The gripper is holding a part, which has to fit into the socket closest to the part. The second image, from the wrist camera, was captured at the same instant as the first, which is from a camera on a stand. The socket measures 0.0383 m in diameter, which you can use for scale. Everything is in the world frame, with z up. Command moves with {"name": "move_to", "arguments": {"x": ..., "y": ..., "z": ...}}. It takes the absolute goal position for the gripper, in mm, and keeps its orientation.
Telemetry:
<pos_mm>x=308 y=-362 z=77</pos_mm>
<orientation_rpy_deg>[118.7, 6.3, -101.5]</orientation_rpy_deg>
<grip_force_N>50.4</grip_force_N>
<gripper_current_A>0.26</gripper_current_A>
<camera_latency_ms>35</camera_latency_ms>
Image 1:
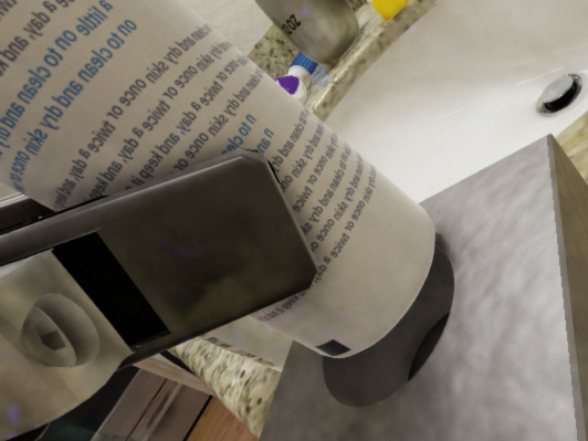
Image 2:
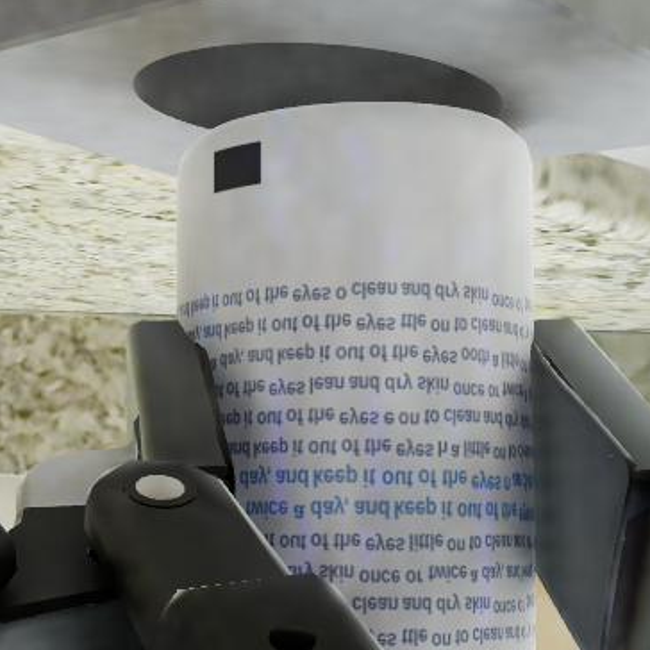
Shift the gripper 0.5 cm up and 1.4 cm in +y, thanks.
{"name": "move_to", "arguments": {"x": 308, "y": -348, "z": 82}}
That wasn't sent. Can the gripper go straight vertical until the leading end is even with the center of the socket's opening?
{"name": "move_to", "arguments": {"x": 308, "y": -362, "z": 74}}
